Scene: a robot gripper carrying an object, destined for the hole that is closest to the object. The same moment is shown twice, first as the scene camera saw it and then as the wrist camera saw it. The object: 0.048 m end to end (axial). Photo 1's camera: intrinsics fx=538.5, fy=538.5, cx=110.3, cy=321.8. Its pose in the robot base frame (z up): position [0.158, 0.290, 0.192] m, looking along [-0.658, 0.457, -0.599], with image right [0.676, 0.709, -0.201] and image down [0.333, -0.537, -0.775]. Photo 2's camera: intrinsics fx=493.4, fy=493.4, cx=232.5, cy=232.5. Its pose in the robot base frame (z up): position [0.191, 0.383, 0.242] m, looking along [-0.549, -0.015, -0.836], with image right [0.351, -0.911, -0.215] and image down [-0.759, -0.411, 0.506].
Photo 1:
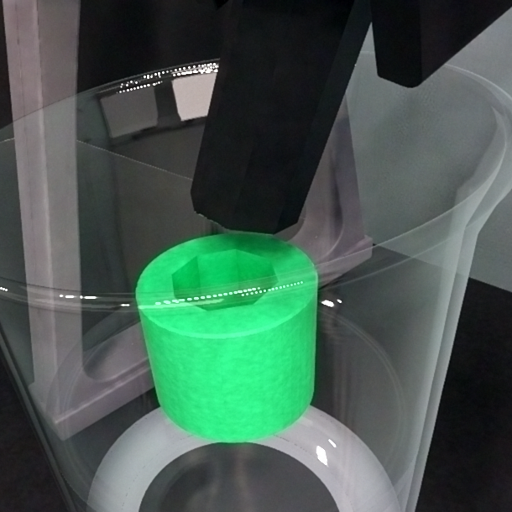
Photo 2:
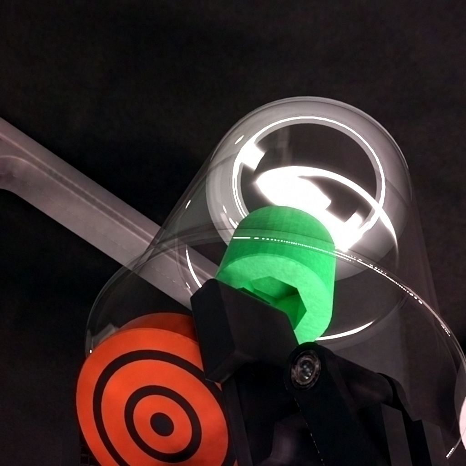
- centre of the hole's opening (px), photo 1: (222, 278)
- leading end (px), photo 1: (241, 208)
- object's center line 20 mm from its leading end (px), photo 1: (272, 104)
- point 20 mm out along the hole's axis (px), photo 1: (214, 188)
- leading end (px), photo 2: (241, 323)
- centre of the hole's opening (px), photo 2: (269, 306)
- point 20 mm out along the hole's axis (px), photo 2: (257, 354)
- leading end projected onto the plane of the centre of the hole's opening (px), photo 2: (250, 295)
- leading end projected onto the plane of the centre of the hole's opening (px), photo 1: (245, 263)

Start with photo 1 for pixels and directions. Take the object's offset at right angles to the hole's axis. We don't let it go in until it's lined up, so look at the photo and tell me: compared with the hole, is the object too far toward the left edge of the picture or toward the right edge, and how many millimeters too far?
Toward the right edge, 4.8 mm

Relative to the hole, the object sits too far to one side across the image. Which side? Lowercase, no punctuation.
right

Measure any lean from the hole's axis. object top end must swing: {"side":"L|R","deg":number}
{"side":"L","deg":18.1}

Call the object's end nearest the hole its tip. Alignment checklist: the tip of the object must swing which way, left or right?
right

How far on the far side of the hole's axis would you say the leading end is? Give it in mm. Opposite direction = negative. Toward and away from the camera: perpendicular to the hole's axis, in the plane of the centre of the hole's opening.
4.7

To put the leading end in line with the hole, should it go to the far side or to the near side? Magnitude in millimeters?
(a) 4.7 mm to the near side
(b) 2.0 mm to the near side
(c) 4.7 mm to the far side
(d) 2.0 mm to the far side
a

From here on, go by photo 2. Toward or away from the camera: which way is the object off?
Toward the camera

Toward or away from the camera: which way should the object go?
Away from the camera
